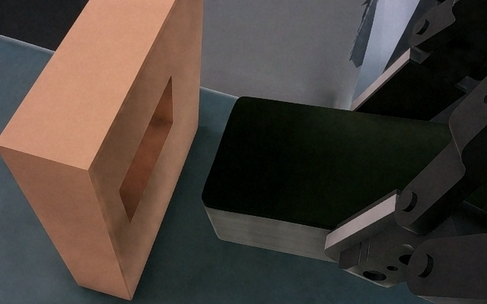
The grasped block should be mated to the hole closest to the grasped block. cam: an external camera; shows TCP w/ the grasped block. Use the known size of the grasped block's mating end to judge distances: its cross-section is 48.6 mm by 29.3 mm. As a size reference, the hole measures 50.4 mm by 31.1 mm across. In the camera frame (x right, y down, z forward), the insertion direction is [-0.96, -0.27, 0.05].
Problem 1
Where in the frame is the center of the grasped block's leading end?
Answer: (223, 167)
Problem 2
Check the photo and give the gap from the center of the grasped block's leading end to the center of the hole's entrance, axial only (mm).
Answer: 27.3 mm
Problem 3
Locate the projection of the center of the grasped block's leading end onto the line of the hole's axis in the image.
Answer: (221, 171)
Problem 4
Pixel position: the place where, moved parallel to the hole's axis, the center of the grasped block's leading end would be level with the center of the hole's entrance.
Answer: (153, 147)
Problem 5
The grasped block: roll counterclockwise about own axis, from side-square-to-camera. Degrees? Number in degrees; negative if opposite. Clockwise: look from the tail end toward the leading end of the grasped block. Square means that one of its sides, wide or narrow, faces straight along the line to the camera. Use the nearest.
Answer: -34
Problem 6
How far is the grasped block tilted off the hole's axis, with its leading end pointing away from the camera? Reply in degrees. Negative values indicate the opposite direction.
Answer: +10
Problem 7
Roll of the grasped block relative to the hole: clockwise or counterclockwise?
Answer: clockwise
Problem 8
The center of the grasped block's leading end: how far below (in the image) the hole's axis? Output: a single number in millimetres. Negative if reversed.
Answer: -1.6
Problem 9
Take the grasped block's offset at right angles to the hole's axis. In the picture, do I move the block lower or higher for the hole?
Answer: Move it lower in the picture.
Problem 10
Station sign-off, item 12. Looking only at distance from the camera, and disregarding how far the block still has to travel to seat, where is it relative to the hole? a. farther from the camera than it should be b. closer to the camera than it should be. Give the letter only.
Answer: a
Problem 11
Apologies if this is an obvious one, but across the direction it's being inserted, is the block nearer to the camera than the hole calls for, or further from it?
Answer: further
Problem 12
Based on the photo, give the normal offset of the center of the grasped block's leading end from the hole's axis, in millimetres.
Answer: 3.7 mm
